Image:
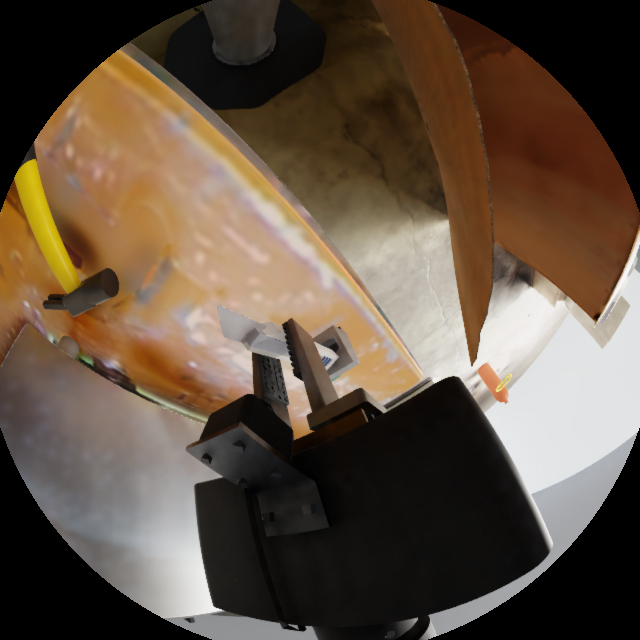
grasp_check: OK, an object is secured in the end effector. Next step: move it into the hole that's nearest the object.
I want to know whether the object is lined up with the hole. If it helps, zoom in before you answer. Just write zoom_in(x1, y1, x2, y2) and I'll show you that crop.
zoom_in(290, 310, 390, 410)
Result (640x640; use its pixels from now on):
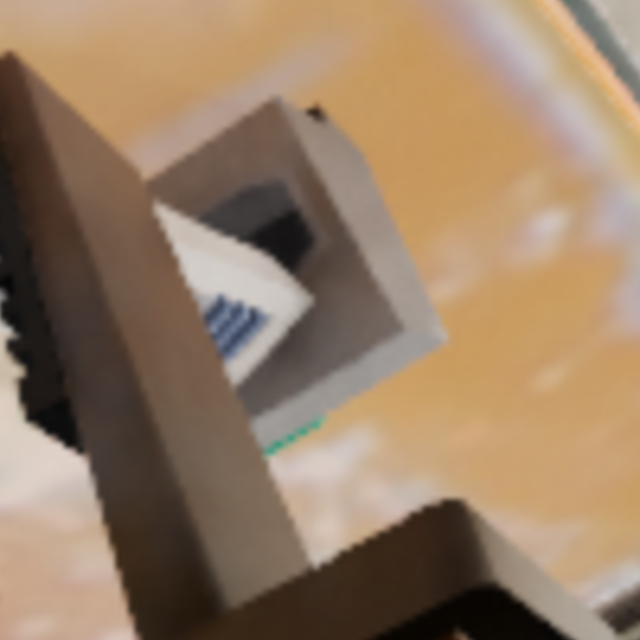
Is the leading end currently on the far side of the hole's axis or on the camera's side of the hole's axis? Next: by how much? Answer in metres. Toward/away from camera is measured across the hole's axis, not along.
camera's side, 0.0050 m
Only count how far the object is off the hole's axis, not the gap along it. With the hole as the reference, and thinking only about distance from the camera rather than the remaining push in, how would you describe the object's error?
Closer to the camera than the target
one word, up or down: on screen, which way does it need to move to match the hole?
up
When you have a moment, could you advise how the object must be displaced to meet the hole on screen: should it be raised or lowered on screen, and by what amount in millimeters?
Raised, 11.6 mm
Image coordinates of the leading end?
x=252, y=323
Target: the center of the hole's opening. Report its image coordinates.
x=244, y=244
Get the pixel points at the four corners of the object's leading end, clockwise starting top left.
x=270, y=257, x=314, y=299, x=233, y=389, x=191, y=345
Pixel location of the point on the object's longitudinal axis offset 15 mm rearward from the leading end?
x=218, y=312
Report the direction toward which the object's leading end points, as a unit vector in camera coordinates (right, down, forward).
[0.37, 0.27, 0.89]
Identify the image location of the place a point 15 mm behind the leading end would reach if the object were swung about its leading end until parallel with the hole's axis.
x=215, y=316
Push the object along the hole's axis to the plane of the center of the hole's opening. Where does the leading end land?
x=254, y=323
